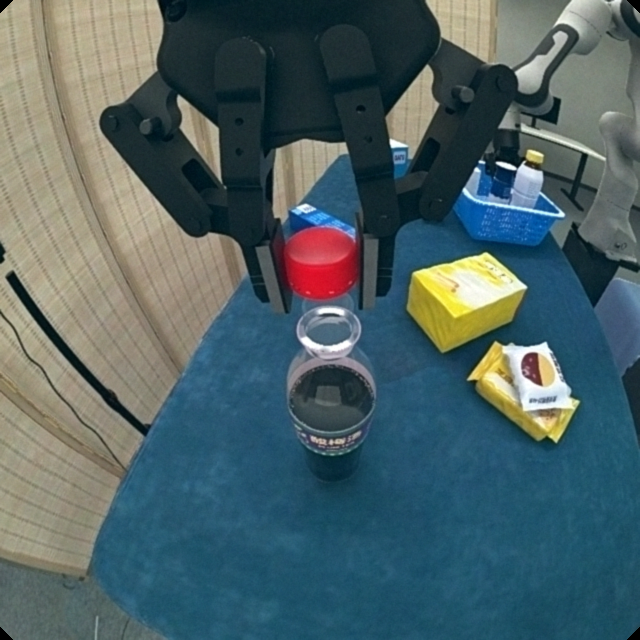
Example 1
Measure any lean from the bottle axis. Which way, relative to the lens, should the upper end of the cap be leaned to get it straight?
Away from the lens
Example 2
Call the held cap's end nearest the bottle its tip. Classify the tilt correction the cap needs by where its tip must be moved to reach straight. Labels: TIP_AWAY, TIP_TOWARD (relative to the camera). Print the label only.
TIP_TOWARD
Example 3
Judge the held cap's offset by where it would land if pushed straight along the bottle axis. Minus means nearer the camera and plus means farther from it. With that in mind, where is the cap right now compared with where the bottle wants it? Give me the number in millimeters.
+2 mm
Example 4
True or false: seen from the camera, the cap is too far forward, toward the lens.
False
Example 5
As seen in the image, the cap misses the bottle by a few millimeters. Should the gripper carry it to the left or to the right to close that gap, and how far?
To the right, 2 mm
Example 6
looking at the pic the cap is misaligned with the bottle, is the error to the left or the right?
to the left
